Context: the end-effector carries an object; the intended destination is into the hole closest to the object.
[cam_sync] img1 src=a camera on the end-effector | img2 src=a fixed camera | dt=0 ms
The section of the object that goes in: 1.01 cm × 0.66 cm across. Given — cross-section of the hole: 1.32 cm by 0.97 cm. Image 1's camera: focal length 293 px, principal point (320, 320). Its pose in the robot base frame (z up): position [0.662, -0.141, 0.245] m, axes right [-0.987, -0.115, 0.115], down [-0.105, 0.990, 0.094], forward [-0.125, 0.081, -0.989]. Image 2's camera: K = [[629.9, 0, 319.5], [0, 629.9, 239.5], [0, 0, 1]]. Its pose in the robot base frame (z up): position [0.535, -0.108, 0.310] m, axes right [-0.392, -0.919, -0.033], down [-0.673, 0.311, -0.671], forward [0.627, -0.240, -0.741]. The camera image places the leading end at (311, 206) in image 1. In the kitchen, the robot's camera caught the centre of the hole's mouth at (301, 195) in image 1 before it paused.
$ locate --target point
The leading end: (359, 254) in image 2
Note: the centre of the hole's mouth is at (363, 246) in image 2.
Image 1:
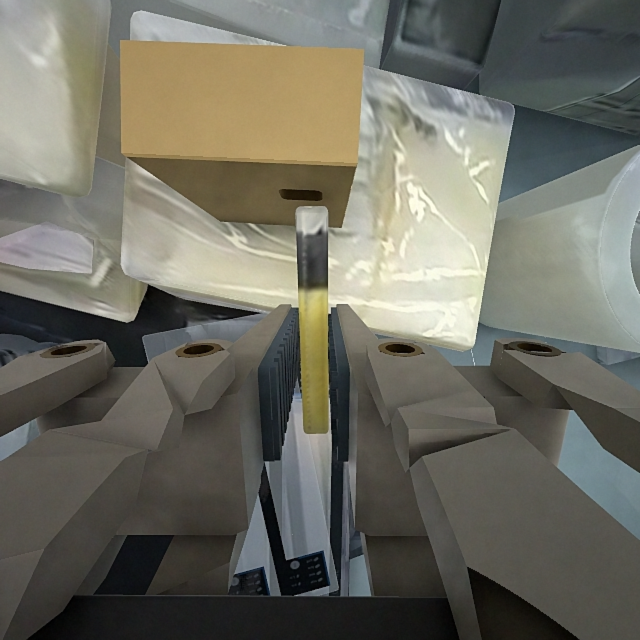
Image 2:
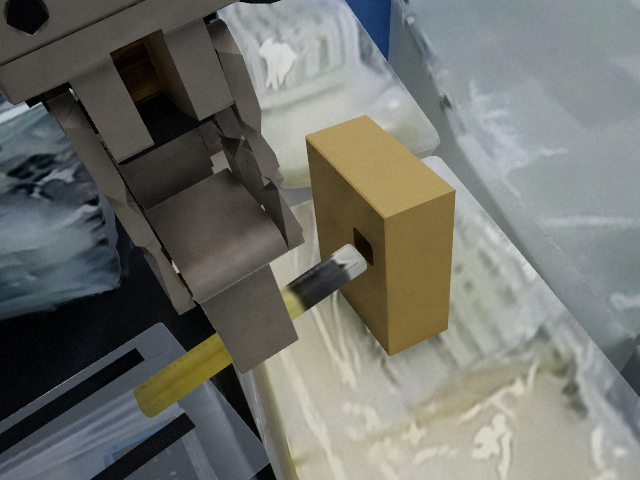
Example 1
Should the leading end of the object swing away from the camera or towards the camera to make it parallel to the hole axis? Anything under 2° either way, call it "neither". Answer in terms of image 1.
Away
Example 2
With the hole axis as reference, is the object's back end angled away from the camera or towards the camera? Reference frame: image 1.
Away
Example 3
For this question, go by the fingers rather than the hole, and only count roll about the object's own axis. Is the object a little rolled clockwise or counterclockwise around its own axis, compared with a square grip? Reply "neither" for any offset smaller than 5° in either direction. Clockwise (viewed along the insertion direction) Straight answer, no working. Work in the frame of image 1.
neither
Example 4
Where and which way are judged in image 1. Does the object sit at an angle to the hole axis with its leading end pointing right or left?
Left
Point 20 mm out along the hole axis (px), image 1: (298, 260)
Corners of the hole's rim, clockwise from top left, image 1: (277, 188), (322, 190), (322, 201), (282, 199)
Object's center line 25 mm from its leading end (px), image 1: (313, 286)
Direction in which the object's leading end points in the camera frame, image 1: [-0.01, -0.95, -0.32]
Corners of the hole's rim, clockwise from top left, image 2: (352, 224), (372, 246), (373, 268), (354, 246)
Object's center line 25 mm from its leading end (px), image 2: (296, 297)
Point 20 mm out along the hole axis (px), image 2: (309, 268)
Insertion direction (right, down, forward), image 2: [0.89, -0.36, 0.28]
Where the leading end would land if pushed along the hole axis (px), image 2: (368, 251)
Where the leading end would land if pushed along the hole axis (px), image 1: (312, 195)
